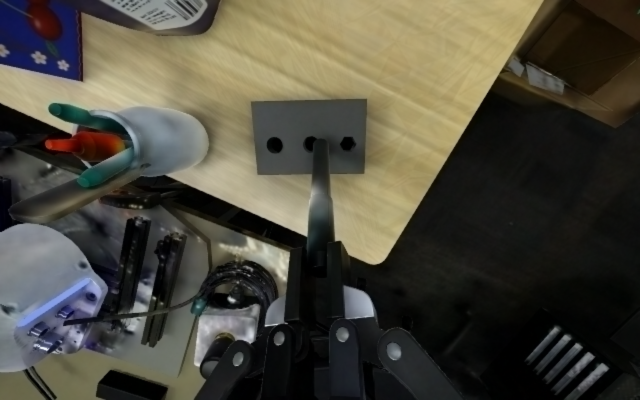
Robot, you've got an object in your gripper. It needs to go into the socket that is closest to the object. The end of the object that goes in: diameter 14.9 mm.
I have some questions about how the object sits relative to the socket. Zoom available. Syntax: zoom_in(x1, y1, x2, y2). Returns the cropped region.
zoom_in(280, 90, 380, 190)
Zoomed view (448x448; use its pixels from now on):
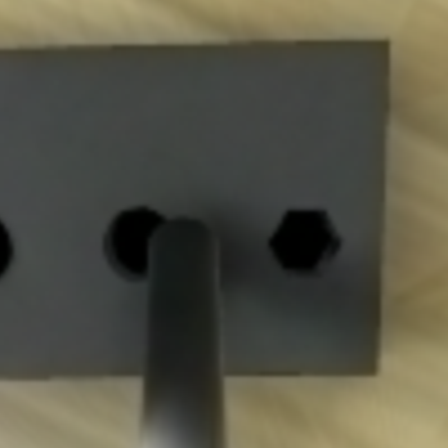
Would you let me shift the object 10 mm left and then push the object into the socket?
No. Tilt the object's rear end 27° up in the image, pivoting on its leading end. Then make that move, and slide it straight in.
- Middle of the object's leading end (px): x=183, y=247
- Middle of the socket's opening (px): x=139, y=245
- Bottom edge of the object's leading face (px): x=183, y=277
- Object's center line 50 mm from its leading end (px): x=183, y=386
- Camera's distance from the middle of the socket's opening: 23.7 cm
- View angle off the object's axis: 29°
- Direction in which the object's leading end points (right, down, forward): [0.00, -0.68, 0.74]
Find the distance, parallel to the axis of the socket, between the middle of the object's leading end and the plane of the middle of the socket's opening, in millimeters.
Can't tell exactly when looking along the axis: about 0 to 11 mm. A side view would settle it.
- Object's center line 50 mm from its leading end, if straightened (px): x=172, y=261
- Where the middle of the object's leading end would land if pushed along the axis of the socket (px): x=184, y=245
